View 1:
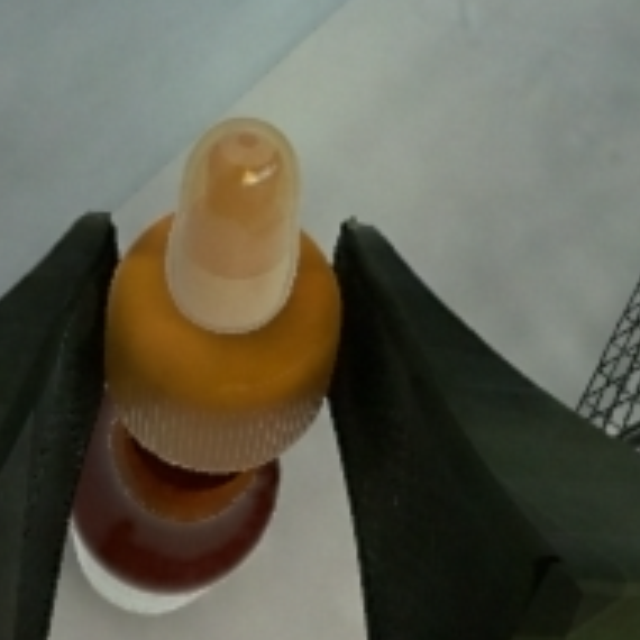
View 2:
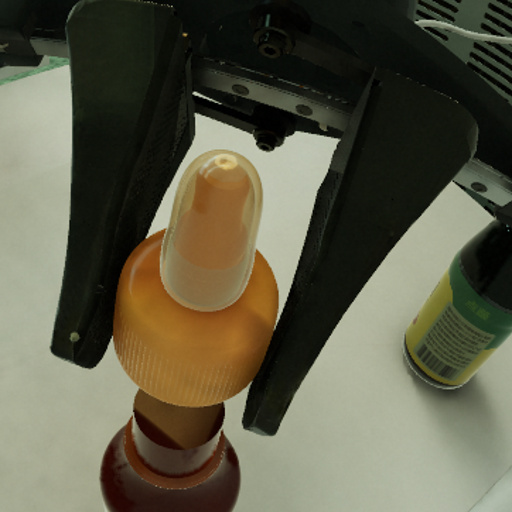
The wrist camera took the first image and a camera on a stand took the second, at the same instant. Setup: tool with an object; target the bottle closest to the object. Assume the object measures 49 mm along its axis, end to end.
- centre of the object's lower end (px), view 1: (218, 356)
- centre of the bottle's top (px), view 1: (196, 415)
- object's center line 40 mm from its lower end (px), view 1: (236, 182)
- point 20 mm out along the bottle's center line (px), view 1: (208, 382)
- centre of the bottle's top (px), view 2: (179, 408)
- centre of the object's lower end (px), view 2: (189, 335)
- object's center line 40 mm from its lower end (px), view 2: (217, 214)
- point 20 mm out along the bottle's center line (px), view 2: (185, 367)
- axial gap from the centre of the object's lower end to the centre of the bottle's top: 32.5 mm
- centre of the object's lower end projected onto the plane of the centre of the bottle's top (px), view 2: (179, 408)
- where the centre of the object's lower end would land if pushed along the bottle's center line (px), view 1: (197, 414)

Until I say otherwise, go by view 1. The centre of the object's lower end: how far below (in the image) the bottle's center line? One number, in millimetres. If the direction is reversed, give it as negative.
-0.1

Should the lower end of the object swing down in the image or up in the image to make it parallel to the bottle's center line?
up

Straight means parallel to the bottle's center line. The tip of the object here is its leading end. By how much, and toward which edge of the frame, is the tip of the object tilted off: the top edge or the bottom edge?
8.7° toward the bottom edge

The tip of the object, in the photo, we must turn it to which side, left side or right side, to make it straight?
left

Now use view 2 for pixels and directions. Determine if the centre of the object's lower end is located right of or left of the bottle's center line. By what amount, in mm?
0.0 mm
